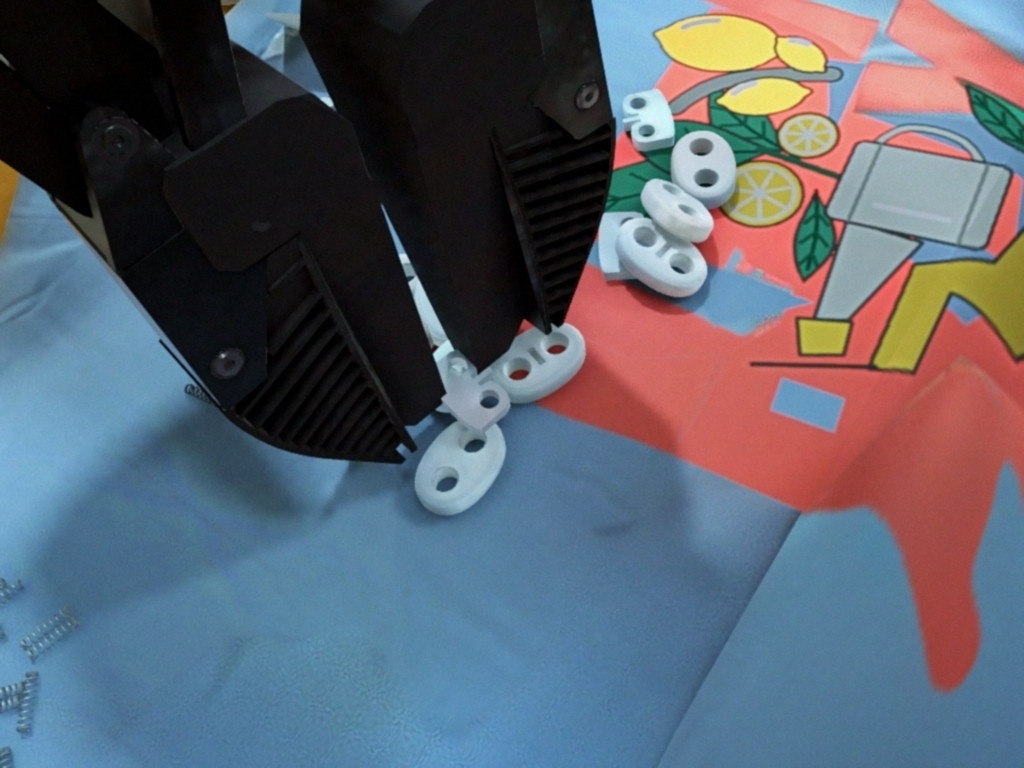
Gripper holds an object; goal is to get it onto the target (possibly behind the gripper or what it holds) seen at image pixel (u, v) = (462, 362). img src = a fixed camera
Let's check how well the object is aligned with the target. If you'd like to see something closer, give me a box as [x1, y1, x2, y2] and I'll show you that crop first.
[330, 250, 630, 550]
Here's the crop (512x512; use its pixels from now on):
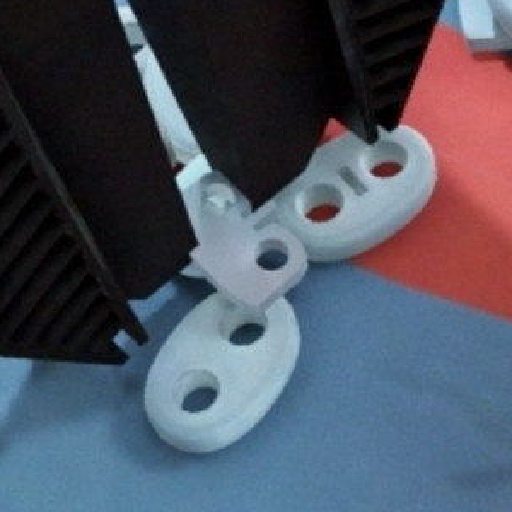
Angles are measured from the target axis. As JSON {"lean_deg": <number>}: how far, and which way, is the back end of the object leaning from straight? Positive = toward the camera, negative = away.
{"lean_deg": 6.7}
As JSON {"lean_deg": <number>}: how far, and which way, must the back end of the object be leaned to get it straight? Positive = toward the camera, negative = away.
{"lean_deg": -6.7}
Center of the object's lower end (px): (239, 243)
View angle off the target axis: 33.7°
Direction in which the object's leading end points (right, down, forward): [0.03, 0.43, 0.90]
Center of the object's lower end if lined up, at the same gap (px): (222, 180)
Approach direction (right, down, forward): [0.13, 0.50, 0.85]
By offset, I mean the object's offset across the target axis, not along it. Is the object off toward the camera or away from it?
toward
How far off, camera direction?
9.7 mm too close to the camera.
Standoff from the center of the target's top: 2.7 mm
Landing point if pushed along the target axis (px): (242, 254)
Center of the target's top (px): (226, 191)
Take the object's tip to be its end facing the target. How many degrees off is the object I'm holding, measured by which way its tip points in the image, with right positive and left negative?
-4.0°
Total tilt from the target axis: 7.8°
